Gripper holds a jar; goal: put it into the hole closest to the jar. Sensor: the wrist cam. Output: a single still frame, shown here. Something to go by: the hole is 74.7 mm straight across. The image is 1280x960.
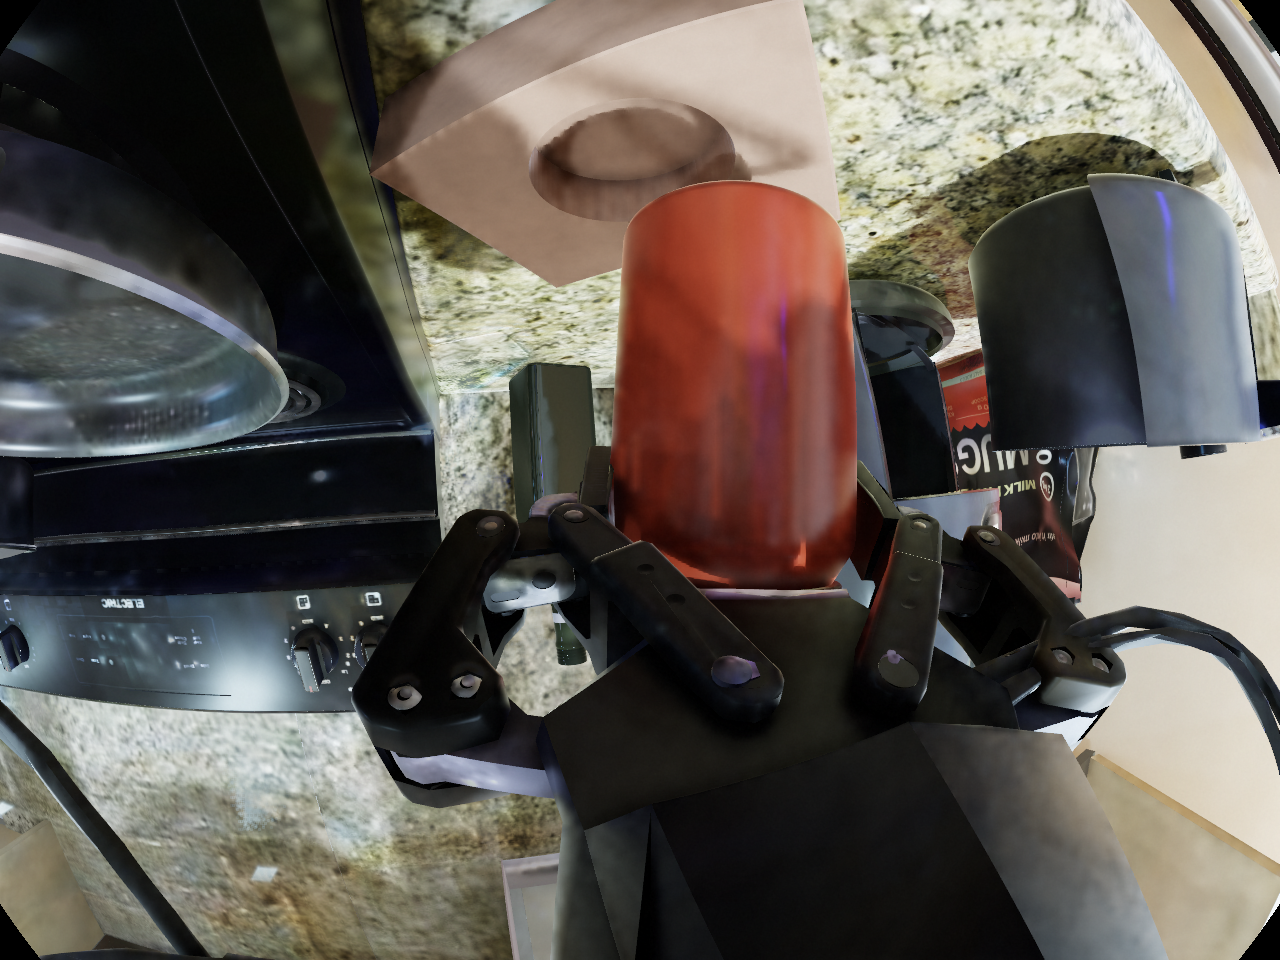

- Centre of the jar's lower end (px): (734, 238)
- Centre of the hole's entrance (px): (632, 168)
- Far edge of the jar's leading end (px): (732, 282)
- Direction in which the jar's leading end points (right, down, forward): [0.04, -1.00, 0.08]
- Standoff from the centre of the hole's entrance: 36.7 mm
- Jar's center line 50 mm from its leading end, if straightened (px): (756, 382)
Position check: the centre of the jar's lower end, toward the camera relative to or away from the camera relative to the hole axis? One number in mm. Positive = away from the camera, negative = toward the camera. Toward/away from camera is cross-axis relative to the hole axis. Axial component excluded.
-1.8
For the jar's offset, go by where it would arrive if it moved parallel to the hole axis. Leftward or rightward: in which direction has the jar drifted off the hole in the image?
Rightward
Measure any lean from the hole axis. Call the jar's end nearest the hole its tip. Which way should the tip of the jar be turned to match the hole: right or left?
Left
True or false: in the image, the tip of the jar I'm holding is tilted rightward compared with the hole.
True
